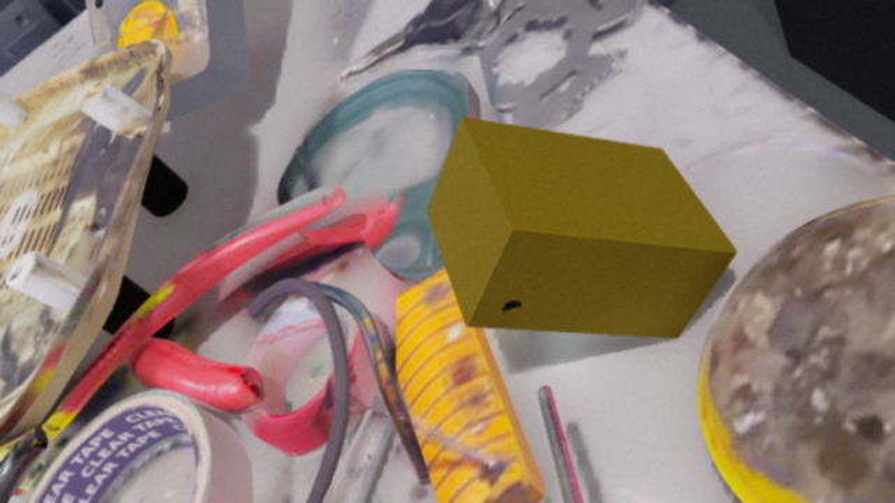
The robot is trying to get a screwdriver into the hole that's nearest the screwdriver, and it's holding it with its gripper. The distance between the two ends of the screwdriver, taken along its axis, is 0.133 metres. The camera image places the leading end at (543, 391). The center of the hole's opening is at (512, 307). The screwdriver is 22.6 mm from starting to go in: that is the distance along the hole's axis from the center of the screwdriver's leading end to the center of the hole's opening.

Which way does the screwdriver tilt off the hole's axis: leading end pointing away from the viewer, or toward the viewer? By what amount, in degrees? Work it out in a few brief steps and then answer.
If it were straight, the screwdriver would be seen about 56° from end-on
It's seen about 39° from end-on
Its rear end leans 56 - 39 = 17° toward the viewer, so its leading end points away from the viewer
Answer: Away, 17 degrees
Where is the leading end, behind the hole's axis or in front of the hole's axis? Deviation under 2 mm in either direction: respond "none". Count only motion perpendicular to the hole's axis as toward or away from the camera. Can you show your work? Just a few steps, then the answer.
Leading end at (543, 391), hole at (512, 307)
Gap along the axis ≈ 22.6 mm
Pushed straight in, it lands at (517, 326)
Its miss has a component of 19.5 px away from the viewer
Scale that way ≈ 2.42 px/mm
Offset = 19.5 / 2.42 = 8.1 mm
Answer: Behind
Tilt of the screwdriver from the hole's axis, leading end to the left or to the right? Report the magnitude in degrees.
Right, 3 degrees
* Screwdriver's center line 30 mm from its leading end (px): (569, 475)
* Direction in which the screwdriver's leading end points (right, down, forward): [-0.09, -0.47, 0.88]
